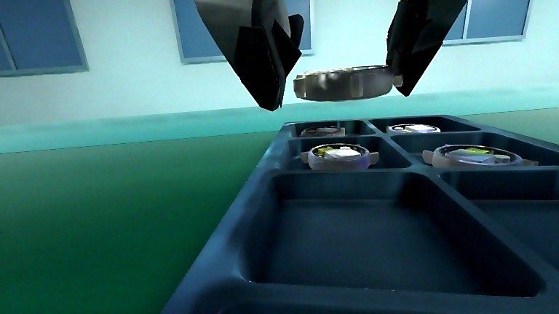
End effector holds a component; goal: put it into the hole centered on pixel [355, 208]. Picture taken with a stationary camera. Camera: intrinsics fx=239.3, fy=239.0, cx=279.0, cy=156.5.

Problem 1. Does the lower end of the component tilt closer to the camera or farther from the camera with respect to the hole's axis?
Farther
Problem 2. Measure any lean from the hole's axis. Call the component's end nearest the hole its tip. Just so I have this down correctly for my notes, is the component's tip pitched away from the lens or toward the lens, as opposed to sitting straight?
Away
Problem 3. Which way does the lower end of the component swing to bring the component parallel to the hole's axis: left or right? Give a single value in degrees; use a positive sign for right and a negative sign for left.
0
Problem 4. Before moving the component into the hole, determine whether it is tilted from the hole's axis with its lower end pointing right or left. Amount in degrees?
0°
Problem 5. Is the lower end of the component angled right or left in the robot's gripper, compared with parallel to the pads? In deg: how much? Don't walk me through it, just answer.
0°
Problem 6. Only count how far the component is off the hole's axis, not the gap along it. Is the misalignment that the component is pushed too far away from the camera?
Yes
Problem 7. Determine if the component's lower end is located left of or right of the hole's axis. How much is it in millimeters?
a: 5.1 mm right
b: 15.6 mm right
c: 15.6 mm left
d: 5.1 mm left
d
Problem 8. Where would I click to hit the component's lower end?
(342, 95)
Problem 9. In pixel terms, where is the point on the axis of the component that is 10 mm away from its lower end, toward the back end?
(342, 69)
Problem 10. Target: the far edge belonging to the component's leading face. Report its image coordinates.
(343, 90)
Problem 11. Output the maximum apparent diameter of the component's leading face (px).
93
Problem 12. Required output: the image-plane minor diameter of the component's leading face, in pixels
12
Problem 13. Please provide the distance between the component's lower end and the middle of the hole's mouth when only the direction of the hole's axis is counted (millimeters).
33.3
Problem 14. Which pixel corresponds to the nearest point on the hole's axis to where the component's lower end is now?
(358, 103)
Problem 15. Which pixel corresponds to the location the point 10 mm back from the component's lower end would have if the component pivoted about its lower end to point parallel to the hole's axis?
(342, 69)
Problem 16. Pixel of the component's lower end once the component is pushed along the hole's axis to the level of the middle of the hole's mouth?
(341, 171)
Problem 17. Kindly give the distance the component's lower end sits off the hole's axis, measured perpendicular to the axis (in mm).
32.9
